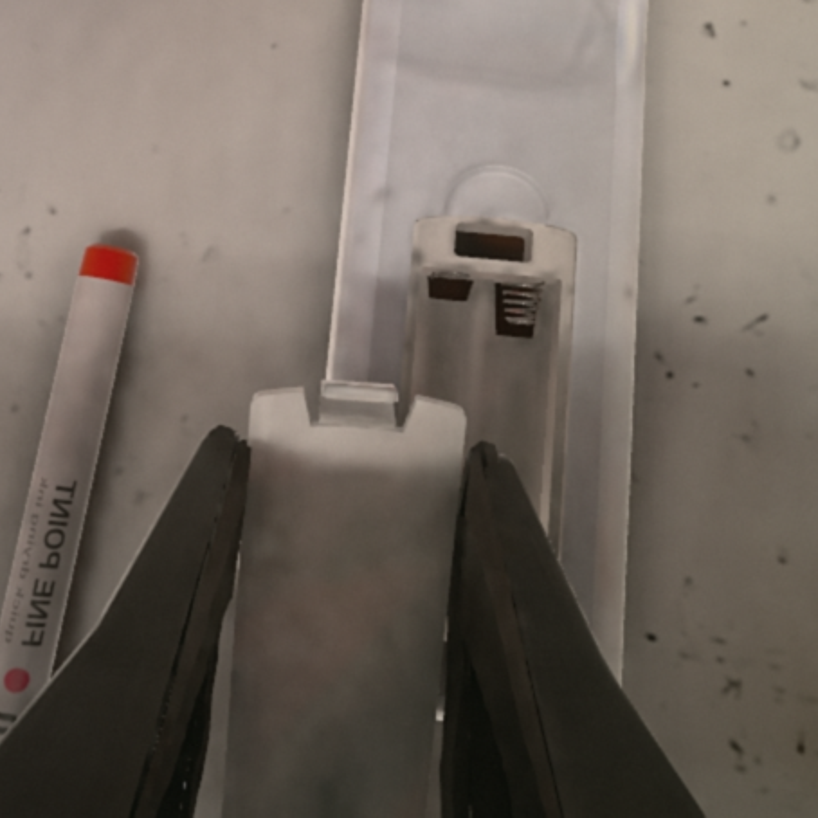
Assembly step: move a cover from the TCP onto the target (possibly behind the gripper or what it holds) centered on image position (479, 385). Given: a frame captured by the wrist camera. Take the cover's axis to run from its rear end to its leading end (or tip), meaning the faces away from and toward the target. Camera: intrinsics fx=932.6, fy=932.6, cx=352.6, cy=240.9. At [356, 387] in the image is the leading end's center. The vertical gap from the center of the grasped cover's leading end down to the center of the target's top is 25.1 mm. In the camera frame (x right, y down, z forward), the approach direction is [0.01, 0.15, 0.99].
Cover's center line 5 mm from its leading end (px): [357, 399]
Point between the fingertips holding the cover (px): [351, 479]
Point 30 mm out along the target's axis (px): [511, 385]
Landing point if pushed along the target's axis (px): [357, 386]

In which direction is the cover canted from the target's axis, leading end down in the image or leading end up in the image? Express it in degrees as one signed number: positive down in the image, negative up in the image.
-16

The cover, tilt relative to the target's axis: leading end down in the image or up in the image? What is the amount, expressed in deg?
16 degrees up

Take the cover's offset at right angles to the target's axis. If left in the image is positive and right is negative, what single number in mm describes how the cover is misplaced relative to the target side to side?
+18.5 mm

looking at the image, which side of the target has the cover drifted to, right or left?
left

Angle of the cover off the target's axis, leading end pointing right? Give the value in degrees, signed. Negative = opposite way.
-2
